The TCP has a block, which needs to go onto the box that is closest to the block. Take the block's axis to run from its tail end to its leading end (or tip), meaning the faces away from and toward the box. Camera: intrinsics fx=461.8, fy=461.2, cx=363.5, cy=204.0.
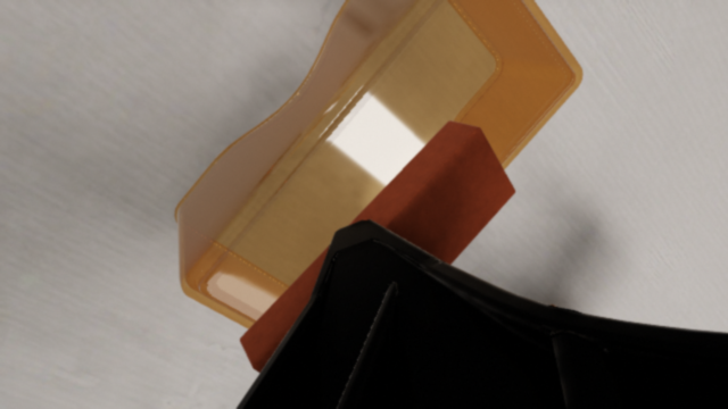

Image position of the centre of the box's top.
(397, 180)
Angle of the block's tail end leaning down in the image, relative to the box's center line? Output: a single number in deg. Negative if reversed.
-2
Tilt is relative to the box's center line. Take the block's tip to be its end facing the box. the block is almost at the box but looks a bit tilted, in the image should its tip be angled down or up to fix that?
its tip should be angled up.
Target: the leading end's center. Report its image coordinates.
(374, 251)
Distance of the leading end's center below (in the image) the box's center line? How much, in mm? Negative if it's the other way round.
+16.2
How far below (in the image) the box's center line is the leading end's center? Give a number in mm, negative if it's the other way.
+16.2
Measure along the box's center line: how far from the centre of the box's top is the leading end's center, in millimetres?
18.6 mm
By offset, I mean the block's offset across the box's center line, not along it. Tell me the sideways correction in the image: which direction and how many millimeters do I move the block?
Right, 14.2 mm
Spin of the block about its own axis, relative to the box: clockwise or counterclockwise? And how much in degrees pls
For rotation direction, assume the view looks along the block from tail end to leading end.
Clockwise, 9°
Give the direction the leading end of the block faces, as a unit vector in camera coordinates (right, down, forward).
[-0.49, -0.30, 0.82]
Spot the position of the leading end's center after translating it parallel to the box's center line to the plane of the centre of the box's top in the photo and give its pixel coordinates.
(357, 228)
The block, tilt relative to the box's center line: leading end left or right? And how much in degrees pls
Left, 12°
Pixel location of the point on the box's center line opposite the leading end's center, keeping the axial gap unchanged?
(418, 198)
